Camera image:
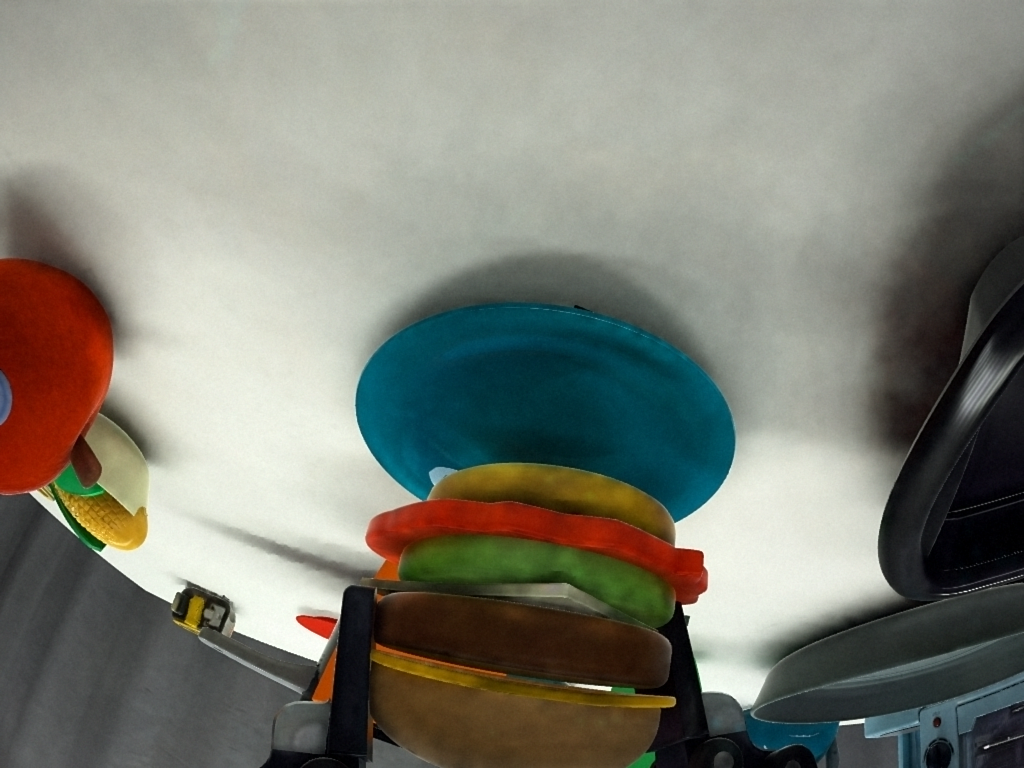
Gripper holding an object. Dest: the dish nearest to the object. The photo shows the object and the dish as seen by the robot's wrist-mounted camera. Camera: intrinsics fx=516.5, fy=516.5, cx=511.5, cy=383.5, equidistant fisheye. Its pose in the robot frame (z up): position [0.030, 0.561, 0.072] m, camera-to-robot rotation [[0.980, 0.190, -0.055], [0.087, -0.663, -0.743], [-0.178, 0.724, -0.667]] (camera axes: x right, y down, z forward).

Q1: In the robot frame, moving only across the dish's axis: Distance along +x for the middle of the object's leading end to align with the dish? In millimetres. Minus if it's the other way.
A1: -5.5
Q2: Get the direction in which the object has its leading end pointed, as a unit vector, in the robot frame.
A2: [-0.02, 0.16, -0.99]
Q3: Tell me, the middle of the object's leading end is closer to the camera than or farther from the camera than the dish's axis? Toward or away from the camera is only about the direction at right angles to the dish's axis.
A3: farther
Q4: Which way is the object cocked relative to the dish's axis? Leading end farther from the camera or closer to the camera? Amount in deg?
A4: closer, 9 degrees
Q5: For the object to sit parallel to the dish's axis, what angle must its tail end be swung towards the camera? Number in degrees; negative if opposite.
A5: 9
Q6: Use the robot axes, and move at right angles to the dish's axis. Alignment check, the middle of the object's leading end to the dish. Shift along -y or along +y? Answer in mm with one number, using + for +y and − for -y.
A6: 3.4
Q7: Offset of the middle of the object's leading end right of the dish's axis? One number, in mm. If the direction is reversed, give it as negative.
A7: 5.3
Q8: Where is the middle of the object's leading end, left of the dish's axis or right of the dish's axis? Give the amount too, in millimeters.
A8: right, 5.3 mm
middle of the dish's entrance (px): (538, 458)
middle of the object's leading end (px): (551, 510)
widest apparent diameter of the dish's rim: 349 px
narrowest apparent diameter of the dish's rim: 206 px
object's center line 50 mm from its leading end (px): (517, 712)
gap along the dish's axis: 12.4 mm
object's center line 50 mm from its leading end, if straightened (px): (516, 711)
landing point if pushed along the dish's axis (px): (557, 469)
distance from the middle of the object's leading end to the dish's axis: 6.5 mm
